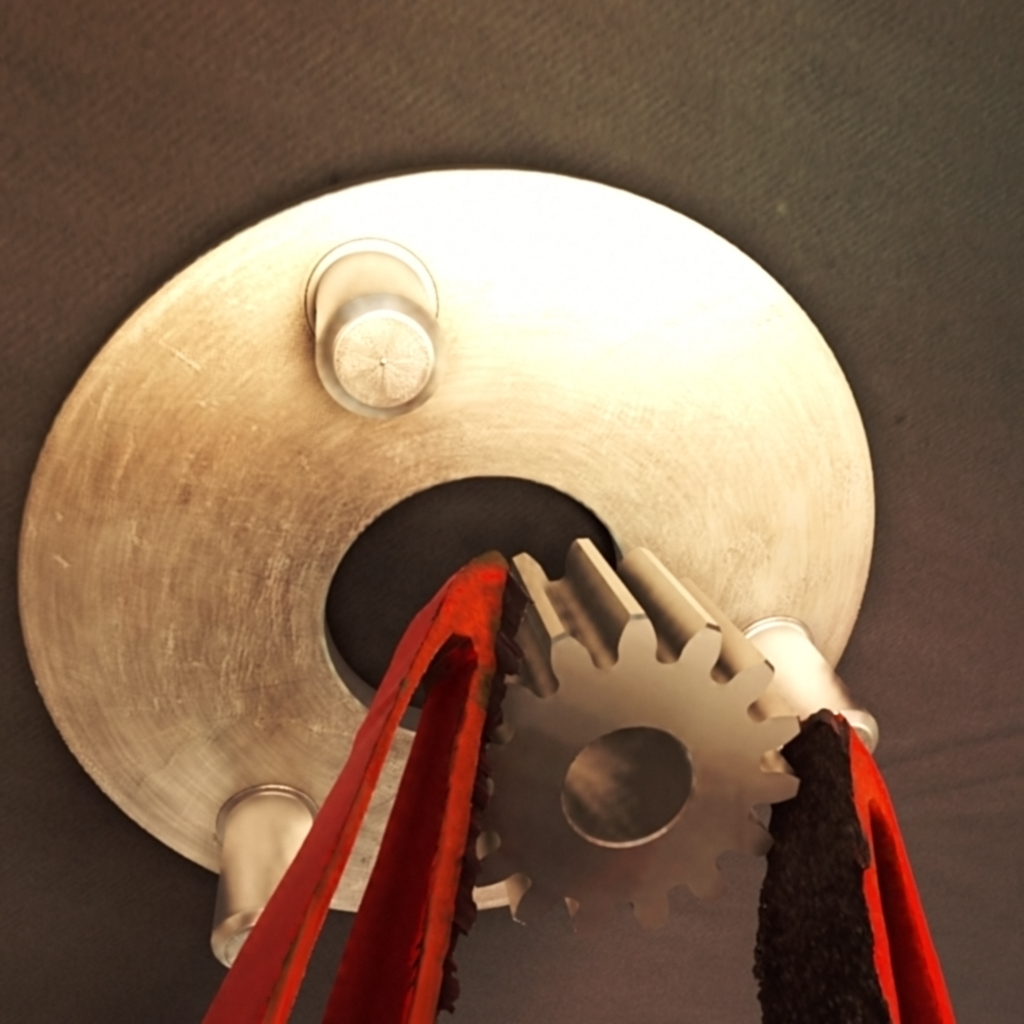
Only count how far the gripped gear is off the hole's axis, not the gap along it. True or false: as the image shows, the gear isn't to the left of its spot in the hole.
True
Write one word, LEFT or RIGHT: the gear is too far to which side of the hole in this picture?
RIGHT
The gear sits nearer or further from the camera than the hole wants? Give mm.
Nearer, 0.8 mm.
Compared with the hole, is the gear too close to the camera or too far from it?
Too close
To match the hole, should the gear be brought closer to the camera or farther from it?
Farther
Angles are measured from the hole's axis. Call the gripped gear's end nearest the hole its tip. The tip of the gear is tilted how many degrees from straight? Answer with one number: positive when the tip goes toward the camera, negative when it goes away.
-9°
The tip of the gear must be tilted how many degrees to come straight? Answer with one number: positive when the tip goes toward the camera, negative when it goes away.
+9°
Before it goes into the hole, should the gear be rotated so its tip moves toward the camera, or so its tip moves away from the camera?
It should be rotated so its tip moves toward the camera.
